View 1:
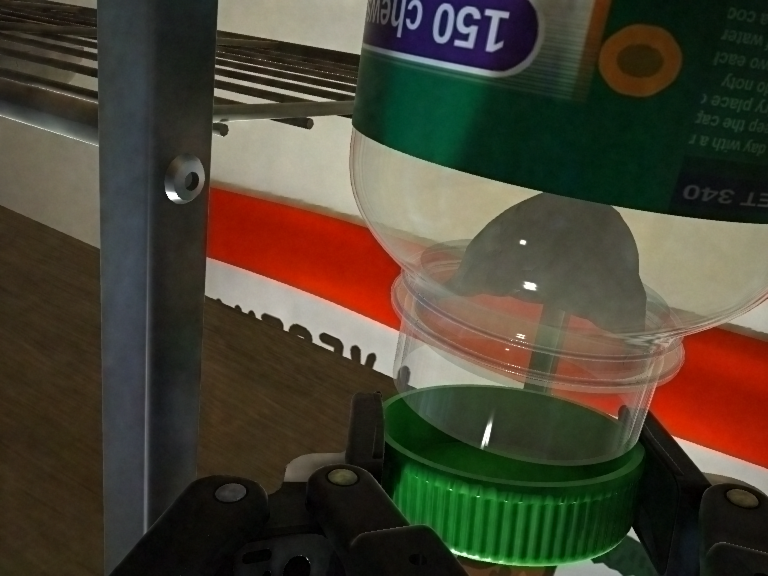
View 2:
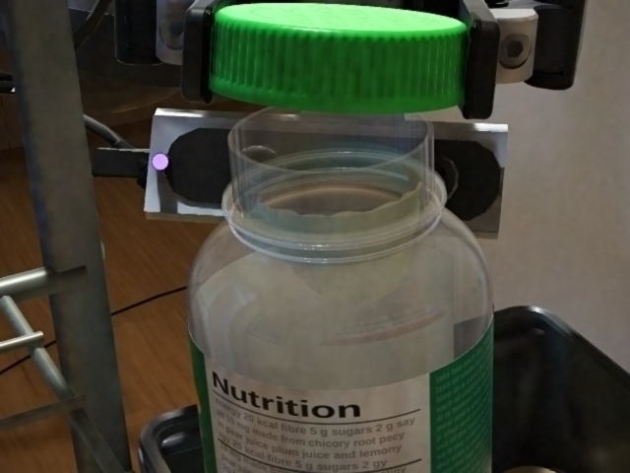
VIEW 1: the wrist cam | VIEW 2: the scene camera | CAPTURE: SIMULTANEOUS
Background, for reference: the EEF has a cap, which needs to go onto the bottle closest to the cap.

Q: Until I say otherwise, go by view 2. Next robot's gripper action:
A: Tilt the cap's tail end 6 deg left and 11 deg toward the camera, pivoting on its leading end. Move the cap 1.8 mm left and 9.3 mm away from the camera. Then slide it straight on.
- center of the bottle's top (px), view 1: (513, 391)
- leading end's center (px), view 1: (504, 426)
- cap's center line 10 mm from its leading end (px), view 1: (500, 468)
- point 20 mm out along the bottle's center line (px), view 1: (493, 472)
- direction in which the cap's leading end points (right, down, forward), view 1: [0.06, -0.98, -0.18]
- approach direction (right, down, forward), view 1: [0.14, -0.92, -0.36]
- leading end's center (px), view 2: (336, 89)
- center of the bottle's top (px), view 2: (330, 131)
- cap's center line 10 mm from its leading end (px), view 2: (338, 46)
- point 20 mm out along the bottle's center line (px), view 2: (326, 51)
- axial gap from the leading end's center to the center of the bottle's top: 13.9 mm
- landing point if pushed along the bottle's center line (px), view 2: (338, 145)
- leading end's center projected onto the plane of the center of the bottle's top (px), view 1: (518, 371)
